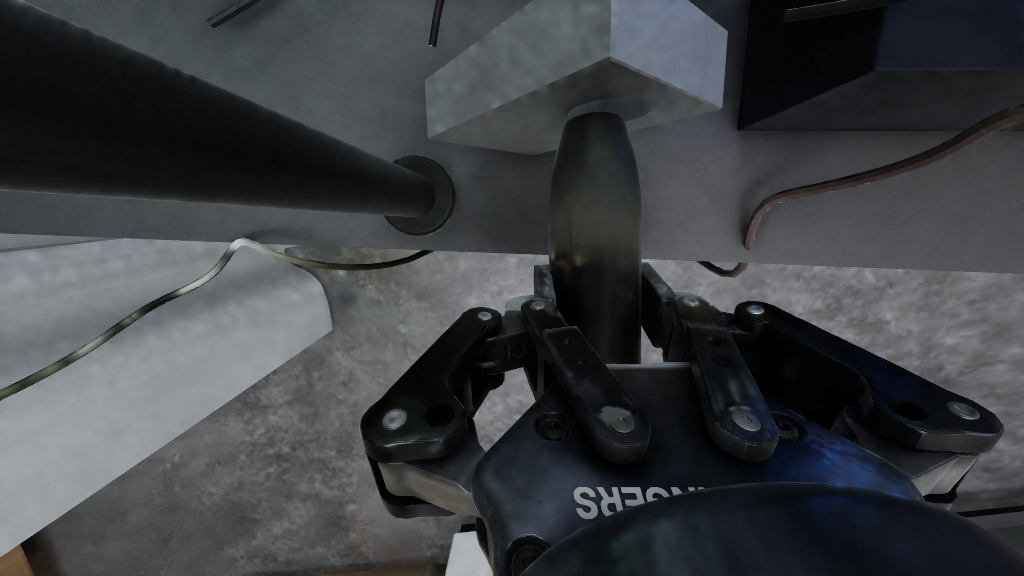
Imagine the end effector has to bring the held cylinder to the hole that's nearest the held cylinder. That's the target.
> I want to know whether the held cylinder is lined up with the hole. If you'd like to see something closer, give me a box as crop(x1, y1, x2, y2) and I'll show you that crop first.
crop(360, 0, 770, 410)
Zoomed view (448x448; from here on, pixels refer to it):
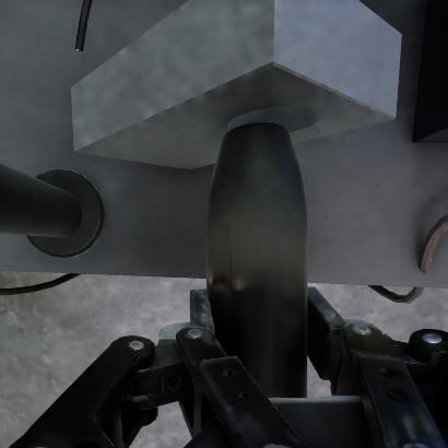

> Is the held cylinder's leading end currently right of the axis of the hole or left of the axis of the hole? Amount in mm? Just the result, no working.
left, 6.4 mm

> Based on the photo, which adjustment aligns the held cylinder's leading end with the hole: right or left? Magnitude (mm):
right, 6.4 mm

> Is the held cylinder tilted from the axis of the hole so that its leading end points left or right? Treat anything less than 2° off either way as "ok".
ok

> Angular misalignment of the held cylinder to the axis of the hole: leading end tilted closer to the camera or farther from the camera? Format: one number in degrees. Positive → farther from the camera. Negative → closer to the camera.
+5

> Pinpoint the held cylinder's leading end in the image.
[255, 132]

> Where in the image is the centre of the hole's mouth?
[272, 122]

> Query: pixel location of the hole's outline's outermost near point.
[274, 107]

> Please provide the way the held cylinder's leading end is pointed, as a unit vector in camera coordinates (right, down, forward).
[-0.02, -1.00, -0.07]

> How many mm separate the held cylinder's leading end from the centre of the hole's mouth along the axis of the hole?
3.2 mm

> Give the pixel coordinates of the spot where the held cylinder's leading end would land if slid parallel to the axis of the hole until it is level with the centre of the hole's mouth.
[255, 124]

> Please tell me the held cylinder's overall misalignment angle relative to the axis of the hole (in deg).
5°
